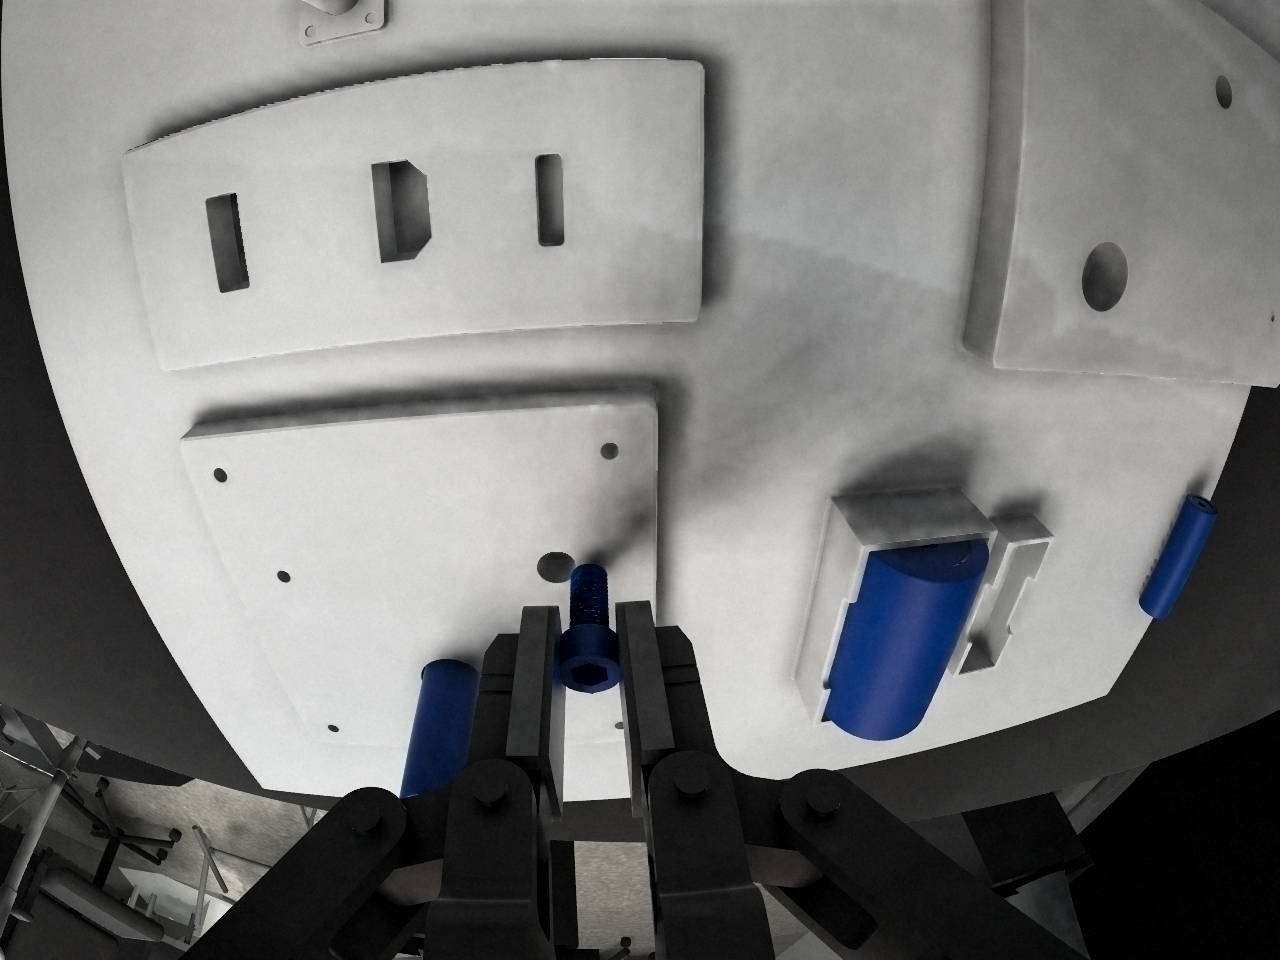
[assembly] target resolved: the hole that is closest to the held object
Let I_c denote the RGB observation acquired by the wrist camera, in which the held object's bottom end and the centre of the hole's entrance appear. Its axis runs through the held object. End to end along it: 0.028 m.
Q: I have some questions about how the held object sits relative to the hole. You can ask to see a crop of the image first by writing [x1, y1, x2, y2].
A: [500, 530, 680, 710]
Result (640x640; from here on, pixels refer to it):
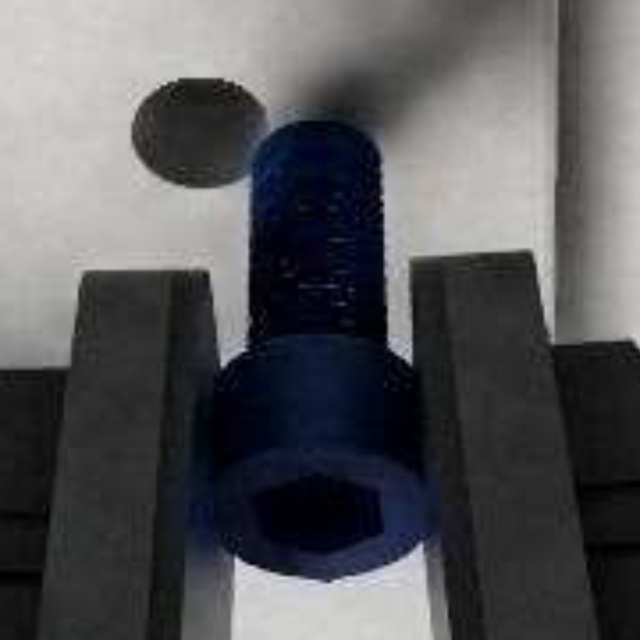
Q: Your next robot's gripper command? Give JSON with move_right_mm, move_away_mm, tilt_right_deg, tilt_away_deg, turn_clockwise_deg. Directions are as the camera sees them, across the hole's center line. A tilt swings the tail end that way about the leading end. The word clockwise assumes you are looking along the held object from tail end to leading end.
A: {"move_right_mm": -7.3, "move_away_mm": 0.2, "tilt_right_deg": 1, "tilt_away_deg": -5, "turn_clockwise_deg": 0}
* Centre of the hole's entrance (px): (201, 134)
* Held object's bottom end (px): (316, 160)
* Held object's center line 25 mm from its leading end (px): (318, 471)
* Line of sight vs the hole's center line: 38.2°
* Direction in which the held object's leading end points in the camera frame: [-0.07, -0.57, 0.82]
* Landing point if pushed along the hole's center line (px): (315, 131)
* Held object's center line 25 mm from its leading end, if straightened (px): (330, 446)
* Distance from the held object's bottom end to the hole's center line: 7.3 mm
